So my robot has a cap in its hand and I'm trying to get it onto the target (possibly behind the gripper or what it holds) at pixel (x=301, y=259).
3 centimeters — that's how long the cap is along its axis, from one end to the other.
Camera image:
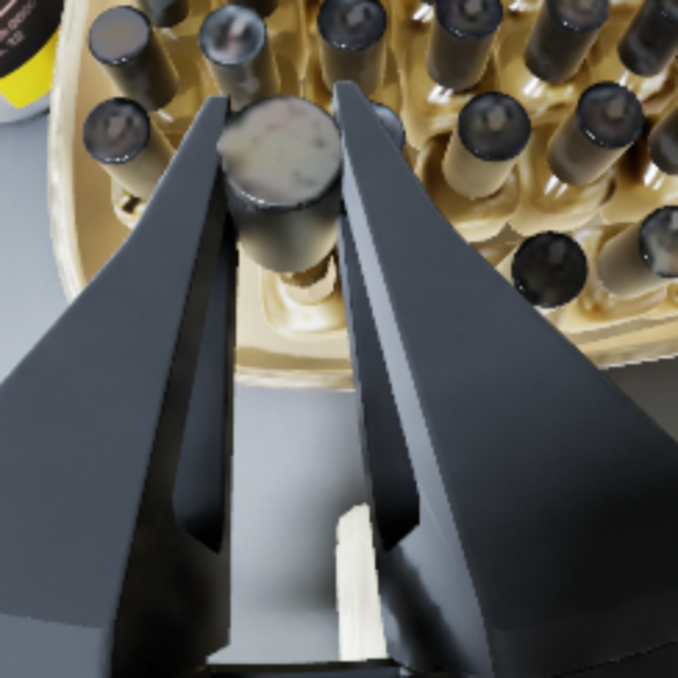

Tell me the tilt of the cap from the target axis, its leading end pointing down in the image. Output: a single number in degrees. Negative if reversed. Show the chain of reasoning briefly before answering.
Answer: Leading end at [287, 227]
20 mm back along its center line: [283, 178]
If it were straight, that would be at [272, 193]
The difference has a component of 15.1 px up in the image
At about 7.27 px/mm, that's 15.1 / 7.27 = 2.1 mm
Its top leans asin(2.1 / 20) = 6° that way, so its leading end points down in the image
Answer: 6

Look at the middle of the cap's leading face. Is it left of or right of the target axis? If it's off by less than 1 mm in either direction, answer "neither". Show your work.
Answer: Leading end at [287, 227], target at [301, 259]
Gap along the axis ≈ 29.4 mm
Pushed straight on, it lands at [301, 259]
Its miss has a component of 0.0 px left
Scale that way ≈ 5.12 px/mm
Offset = 0.0 / 5.12 = 0.0 mm
Answer: neither

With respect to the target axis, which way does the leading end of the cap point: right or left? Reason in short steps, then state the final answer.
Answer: Leading end at [287, 227]
20 mm back along its center line: [283, 178]
If it were straight, that would be at [272, 193]
The difference has a component of 10.8 px right
At about 7.62 px/mm, that's 10.8 / 7.62 = 1.4 mm
Its top leans asin(1.4 / 20) = 4° that way, so its leading end points left
Answer: left
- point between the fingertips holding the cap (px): [281, 117]
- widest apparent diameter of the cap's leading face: 101 px
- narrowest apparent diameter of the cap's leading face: 93 px
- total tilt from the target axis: 7°
